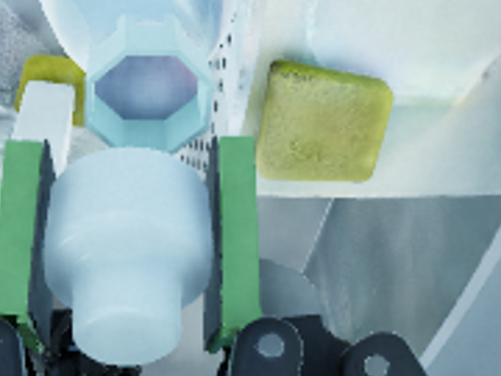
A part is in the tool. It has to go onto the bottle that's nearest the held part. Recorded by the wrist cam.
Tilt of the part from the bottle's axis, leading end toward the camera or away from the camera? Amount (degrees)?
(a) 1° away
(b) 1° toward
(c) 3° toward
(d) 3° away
c

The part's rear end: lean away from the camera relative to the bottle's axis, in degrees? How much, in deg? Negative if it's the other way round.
3

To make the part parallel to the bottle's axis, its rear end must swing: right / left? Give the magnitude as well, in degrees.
0°

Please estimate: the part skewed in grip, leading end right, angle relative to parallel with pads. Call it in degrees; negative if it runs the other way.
0

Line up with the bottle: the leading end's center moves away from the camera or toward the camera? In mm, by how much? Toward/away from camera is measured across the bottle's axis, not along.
Toward, 18.9 mm

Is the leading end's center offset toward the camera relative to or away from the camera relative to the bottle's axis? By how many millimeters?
Away, 18.9 mm

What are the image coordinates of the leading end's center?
[128, 204]

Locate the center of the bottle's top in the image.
[148, 106]

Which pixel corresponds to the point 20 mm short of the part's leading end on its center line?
[127, 274]

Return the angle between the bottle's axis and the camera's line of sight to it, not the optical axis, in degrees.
32°

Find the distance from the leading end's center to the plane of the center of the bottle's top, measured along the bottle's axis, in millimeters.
10.1 mm

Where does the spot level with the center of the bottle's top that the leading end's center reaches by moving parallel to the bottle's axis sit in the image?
[128, 176]

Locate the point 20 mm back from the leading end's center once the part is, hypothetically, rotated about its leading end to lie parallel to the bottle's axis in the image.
[128, 271]
